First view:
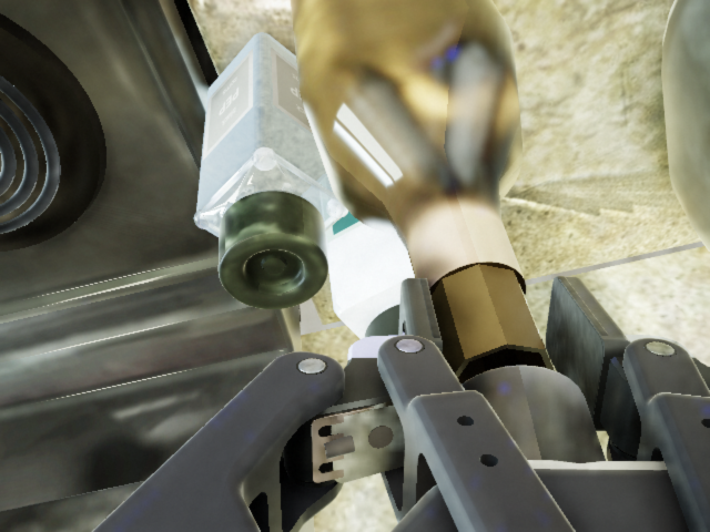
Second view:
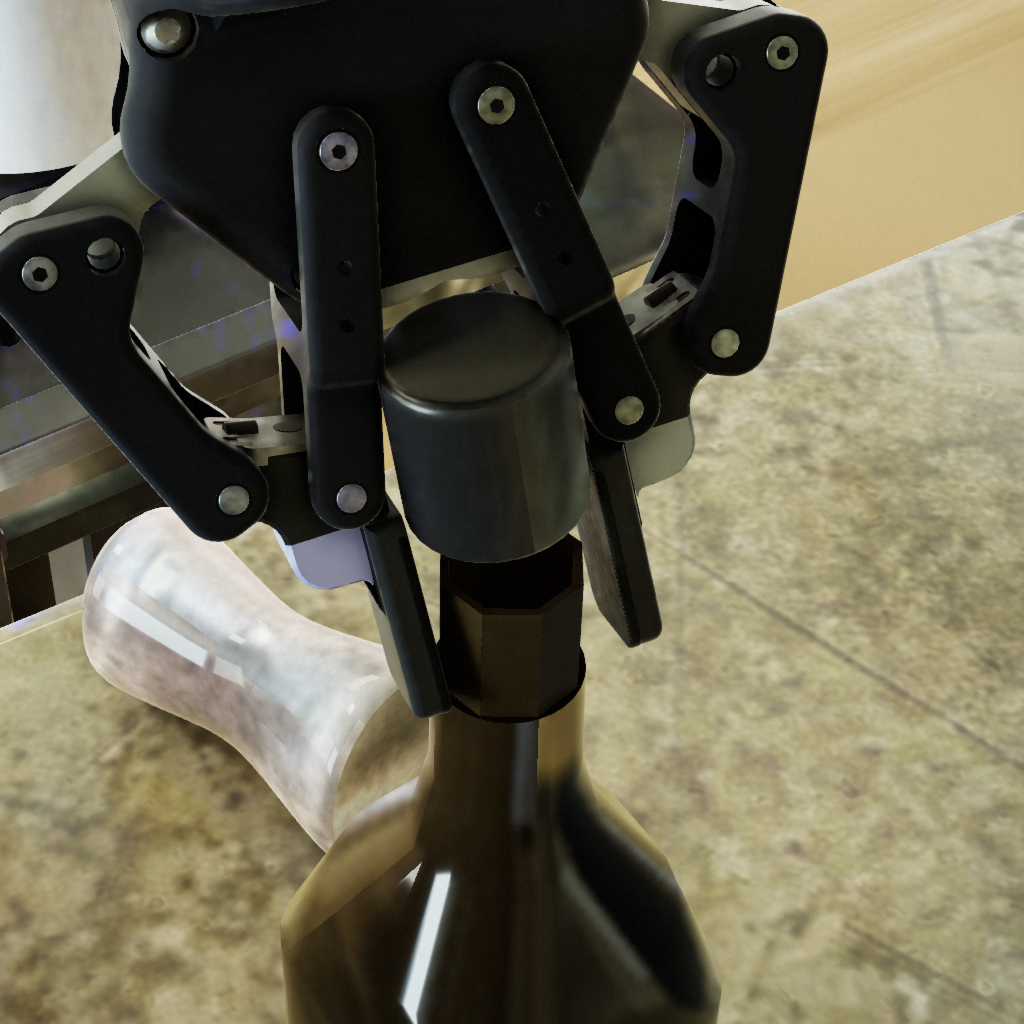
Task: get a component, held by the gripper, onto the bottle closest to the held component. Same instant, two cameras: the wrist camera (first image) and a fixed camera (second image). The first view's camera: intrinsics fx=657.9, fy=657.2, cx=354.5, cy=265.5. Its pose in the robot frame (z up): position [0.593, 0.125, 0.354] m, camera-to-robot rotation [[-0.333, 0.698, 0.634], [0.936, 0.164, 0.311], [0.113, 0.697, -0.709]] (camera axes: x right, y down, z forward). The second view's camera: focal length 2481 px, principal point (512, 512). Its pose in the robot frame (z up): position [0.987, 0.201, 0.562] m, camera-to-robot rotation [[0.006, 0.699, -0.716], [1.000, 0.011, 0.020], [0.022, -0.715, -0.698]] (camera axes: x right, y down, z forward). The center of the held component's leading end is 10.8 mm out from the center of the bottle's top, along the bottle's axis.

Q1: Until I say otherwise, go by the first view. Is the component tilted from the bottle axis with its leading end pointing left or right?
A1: Right
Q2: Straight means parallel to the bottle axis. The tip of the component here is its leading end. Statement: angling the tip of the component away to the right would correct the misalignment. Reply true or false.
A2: false
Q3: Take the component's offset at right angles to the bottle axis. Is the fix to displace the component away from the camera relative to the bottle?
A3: Yes
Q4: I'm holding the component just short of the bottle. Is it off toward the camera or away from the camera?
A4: It's off toward the camera.
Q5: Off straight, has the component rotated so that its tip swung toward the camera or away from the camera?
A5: Away from the camera
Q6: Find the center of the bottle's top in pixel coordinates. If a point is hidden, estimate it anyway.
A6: (501, 378)
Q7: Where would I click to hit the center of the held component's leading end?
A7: (511, 409)
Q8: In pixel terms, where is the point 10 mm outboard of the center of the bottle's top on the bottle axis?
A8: (513, 415)
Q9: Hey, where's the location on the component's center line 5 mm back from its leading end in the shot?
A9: (515, 428)
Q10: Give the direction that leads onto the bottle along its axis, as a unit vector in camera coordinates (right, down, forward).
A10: [-0.11, -0.70, 0.71]
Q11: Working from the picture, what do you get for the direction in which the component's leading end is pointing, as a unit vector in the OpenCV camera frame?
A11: [0.01, -0.63, 0.77]
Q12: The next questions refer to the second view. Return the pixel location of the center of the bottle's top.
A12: (511, 562)
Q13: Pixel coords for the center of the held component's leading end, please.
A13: (498, 503)
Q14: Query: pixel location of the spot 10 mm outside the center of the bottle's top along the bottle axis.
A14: (513, 520)
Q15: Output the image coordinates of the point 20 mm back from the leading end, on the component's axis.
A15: (482, 410)
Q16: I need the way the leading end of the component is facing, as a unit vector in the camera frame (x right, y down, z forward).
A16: [0.12, 0.74, 0.66]
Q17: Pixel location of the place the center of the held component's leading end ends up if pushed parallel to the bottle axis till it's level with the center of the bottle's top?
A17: (497, 549)
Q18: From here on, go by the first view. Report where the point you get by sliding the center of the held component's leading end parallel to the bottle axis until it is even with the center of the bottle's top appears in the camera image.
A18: (498, 369)
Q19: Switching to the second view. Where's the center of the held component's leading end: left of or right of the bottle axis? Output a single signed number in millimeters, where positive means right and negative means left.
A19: -2.5
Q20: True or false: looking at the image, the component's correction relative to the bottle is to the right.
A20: True
